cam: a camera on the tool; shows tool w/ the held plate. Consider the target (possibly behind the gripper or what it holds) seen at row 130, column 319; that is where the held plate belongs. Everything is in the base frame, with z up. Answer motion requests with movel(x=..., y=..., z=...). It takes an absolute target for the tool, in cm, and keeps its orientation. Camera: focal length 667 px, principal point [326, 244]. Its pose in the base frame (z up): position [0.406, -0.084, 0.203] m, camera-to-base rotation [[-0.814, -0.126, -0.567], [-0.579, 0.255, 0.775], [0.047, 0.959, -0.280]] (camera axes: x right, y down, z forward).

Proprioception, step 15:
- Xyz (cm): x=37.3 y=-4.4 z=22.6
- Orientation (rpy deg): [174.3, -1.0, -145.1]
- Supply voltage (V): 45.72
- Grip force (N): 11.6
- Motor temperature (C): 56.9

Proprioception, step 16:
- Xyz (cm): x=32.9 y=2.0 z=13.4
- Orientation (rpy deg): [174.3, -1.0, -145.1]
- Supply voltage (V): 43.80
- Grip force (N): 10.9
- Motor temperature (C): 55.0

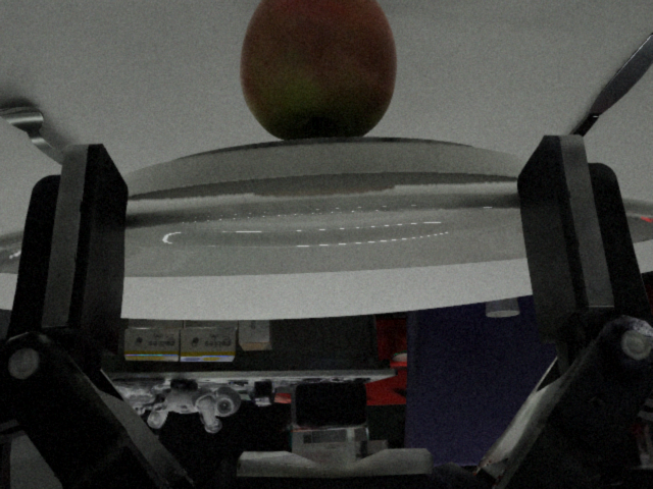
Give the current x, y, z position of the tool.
x=32.9 y=2.0 z=13.4

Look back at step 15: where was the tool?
x=37.3 y=-4.4 z=22.6

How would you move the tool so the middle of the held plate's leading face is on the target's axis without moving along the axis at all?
movel(x=32.5, y=2.6, z=13.4)
